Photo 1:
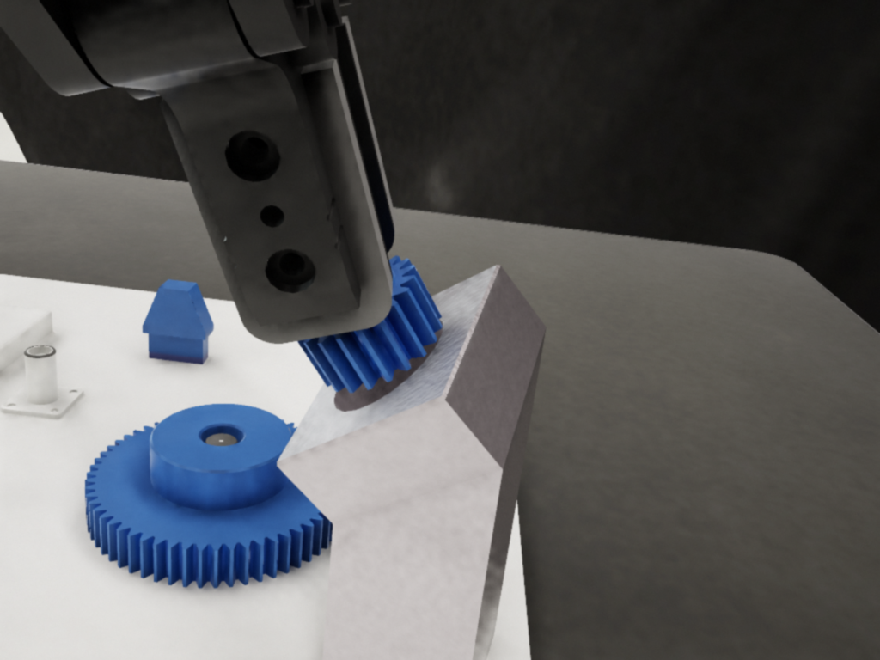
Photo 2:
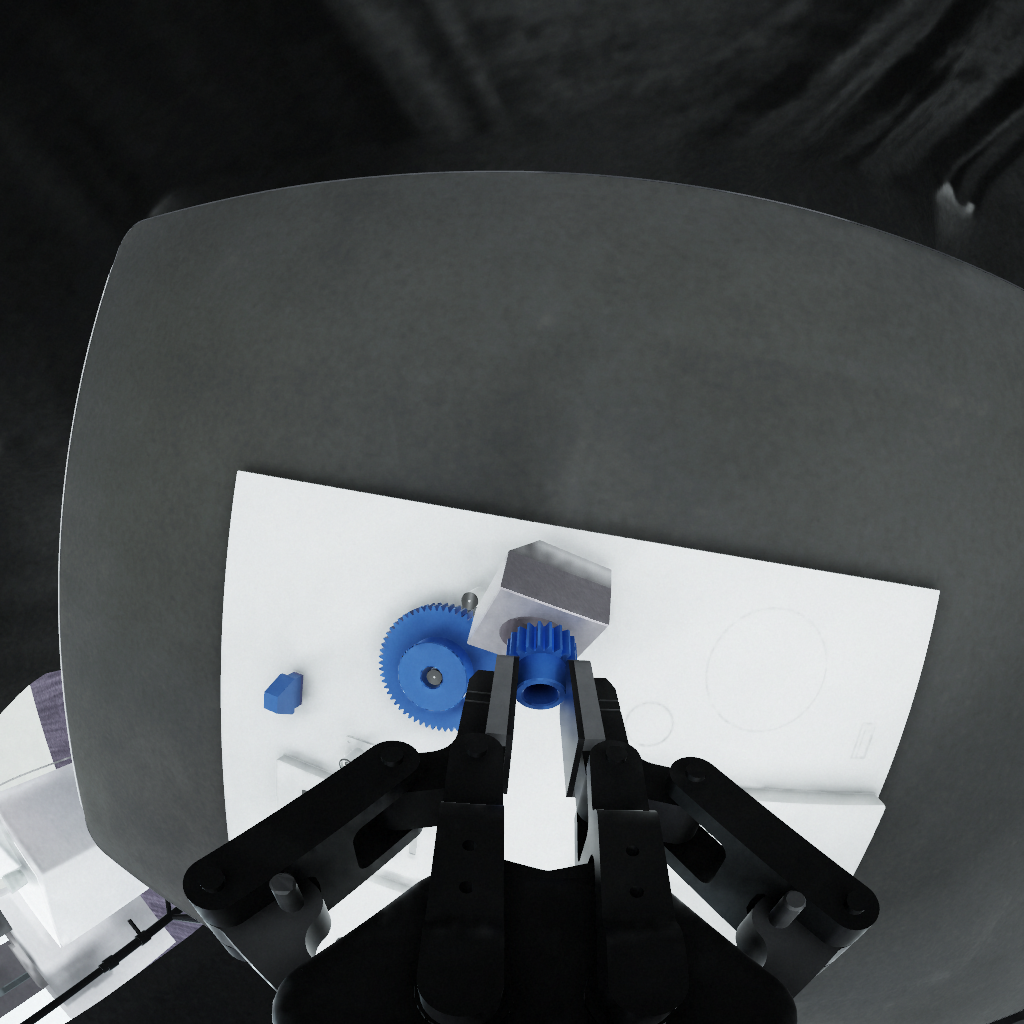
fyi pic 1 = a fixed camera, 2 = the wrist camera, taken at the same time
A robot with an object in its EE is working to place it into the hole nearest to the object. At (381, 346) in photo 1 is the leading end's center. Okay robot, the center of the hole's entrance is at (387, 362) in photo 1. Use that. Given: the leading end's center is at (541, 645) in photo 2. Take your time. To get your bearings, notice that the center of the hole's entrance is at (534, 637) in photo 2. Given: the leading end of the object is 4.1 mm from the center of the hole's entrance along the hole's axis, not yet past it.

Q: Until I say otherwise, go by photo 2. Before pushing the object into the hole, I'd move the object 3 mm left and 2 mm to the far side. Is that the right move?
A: Not yet. Swing the object's back end 6 deg left and 11 deg to the far side, pivoting on its leading end. Then make that move, and guide it straight in.
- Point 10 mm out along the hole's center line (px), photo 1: (351, 319)
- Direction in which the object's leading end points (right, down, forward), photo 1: [0.42, 0.76, 0.49]
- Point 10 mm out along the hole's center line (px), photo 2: (529, 662)
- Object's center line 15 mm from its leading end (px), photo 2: (541, 681)
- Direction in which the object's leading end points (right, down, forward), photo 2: [0.05, -0.53, 0.84]
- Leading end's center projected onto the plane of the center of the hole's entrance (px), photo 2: (543, 635)
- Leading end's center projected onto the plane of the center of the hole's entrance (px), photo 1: (396, 364)

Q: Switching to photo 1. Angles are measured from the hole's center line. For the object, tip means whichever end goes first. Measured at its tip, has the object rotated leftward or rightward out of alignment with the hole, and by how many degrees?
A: Leftward, 7°

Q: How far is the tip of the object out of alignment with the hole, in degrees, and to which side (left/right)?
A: 7 degrees, left
